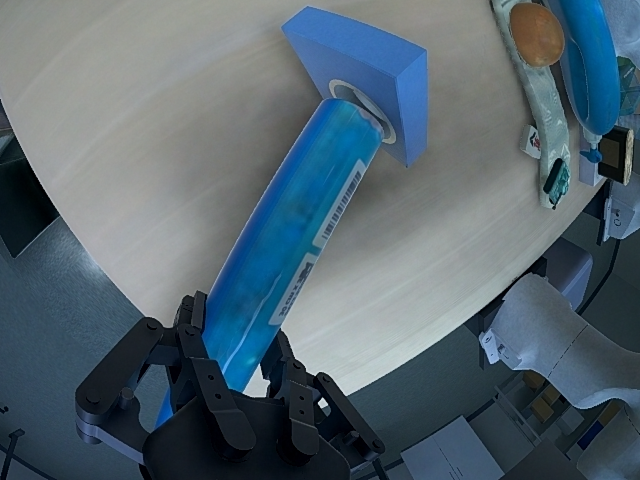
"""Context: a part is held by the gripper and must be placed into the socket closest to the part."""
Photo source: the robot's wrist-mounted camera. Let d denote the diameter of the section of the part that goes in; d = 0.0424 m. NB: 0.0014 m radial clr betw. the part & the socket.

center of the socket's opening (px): (361, 112)
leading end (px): (352, 119)
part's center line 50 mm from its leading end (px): (310, 190)
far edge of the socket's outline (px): (354, 119)
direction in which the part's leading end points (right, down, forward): [0.49, -0.87, -0.02]
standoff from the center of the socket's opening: 7.6 mm
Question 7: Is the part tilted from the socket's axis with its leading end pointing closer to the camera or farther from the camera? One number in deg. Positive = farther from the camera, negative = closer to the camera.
8.7
